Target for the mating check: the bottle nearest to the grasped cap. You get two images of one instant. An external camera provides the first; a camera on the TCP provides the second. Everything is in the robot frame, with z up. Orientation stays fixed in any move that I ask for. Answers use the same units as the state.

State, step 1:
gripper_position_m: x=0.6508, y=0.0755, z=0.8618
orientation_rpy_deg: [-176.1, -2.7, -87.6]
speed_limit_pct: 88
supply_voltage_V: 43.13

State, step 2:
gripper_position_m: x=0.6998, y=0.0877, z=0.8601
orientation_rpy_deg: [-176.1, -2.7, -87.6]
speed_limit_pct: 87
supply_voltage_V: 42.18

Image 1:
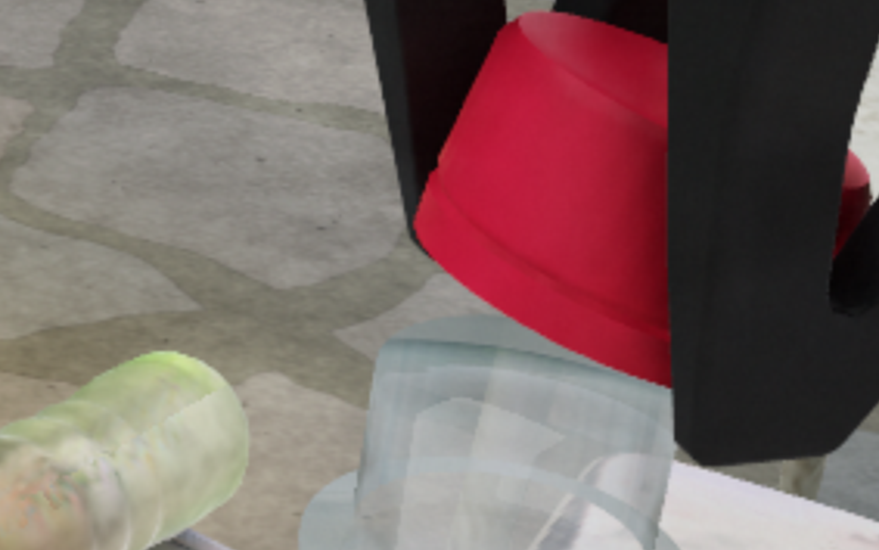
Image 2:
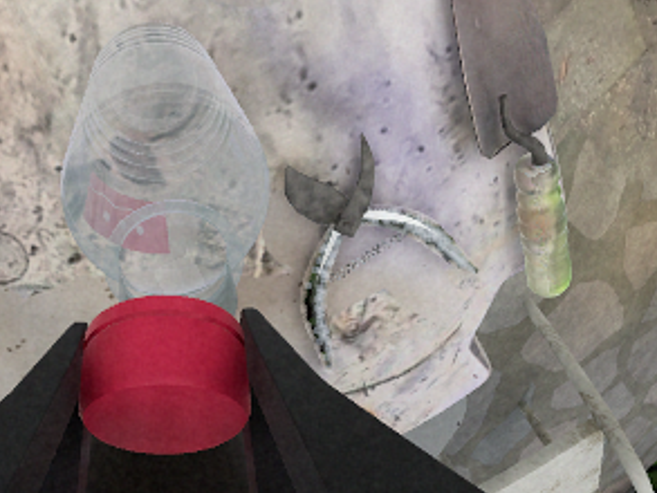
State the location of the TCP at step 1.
x=0.6508, y=0.0755, z=0.8618
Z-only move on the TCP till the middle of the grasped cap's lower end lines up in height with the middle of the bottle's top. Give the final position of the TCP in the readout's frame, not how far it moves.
x=0.6998, y=0.0877, z=0.8512
